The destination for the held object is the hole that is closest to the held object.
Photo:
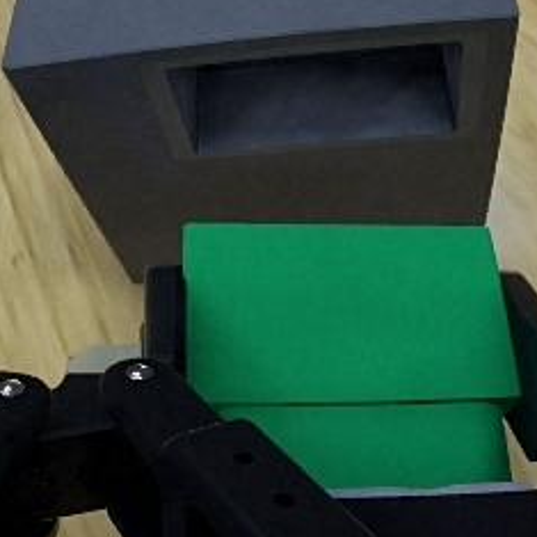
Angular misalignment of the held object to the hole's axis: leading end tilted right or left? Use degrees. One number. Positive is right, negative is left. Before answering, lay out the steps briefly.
Leading end at (330, 265)
30 mm back along its center line: (342, 396)
If it were straight, that would be at (335, 400)
The difference has a component of 6.9 px right
At about 5.06 px/mm, that's 6.9 / 5.06 = 1.4 mm
Its back end leans asin(1.4 / 30) = 3° that way, so its leading end points left
Final answer: -3
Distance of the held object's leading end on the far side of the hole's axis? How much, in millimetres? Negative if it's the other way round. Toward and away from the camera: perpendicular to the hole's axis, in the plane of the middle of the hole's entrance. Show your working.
Leading end at (330, 265), hole at (319, 100)
Gap along the axis ≈ 37.0 mm
Pushed straight in, it lands at (322, 124)
Its miss has a component of 24.2 px away from the camera
Scale that way ≈ 2.61 px/mm
Offset = 24.2 / 2.61 = 9.3 mm
Final answer: 9.3
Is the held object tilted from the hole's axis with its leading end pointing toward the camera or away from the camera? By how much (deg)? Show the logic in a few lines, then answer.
If it were straight, the held object would be seen about 63° from end-on
It's seen about 59° from end-on
Its back end leans 63 - 59 = 4° toward the camera, so its leading end points away from the camera
Final answer: Away, 4°
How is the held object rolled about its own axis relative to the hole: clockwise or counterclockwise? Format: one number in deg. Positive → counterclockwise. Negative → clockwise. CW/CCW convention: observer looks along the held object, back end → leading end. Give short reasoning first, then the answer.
Across its leading end, its midline runs from (182, 264) to (469, 265)
Matched to the hole, that would run from (185, 281) to (475, 248)
So it's rolled about 13° clockwise
Final answer: -13
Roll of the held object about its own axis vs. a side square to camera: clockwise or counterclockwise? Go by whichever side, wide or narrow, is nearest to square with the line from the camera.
Clockwise
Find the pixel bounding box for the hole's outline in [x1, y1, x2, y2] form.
[163, 41, 463, 153]
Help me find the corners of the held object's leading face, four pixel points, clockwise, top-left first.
(183, 222), (491, 225), (449, 300), (181, 300)
